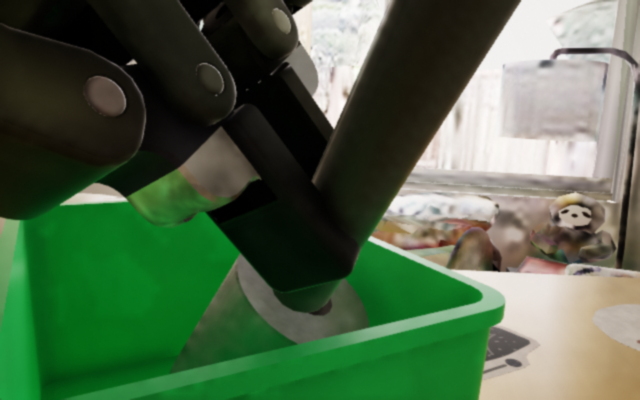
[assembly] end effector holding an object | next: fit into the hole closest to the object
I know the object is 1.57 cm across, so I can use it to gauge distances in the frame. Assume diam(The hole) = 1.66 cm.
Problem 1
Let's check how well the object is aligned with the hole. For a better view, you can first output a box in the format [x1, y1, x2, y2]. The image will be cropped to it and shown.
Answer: [170, 80, 490, 400]
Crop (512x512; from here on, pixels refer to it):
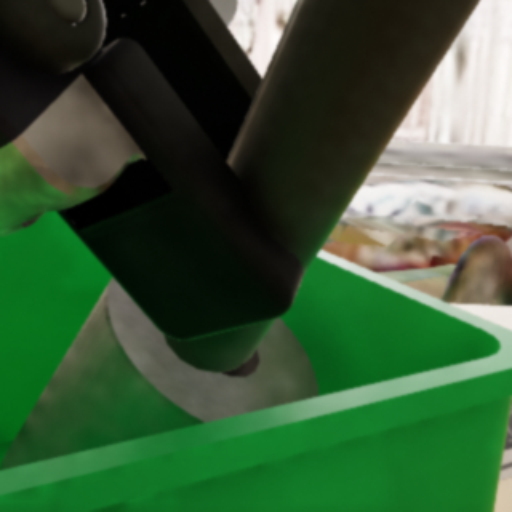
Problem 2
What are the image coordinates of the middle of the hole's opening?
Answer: [217, 339]
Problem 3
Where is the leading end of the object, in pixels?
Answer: [207, 331]
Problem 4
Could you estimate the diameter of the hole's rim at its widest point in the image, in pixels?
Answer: 96 px
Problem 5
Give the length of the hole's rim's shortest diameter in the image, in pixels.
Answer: 53 px
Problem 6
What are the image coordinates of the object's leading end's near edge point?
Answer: [183, 367]
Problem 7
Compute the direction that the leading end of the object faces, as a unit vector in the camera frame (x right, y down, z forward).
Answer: [-0.31, 0.65, 0.70]
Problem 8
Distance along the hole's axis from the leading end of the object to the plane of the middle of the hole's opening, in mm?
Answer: 7 mm
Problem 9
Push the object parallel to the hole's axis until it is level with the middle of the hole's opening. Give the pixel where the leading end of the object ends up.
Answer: [187, 360]
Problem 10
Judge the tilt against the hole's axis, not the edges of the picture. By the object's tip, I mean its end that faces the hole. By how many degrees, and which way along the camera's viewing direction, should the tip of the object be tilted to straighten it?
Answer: 22° toward the camera
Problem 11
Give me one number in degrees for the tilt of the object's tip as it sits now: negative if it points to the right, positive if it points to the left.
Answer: -4°
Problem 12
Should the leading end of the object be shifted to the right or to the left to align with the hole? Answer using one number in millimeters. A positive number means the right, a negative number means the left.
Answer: 2
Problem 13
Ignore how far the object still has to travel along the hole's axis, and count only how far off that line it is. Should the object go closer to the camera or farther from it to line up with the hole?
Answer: Farther
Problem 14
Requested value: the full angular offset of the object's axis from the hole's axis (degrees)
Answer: 22 degrees
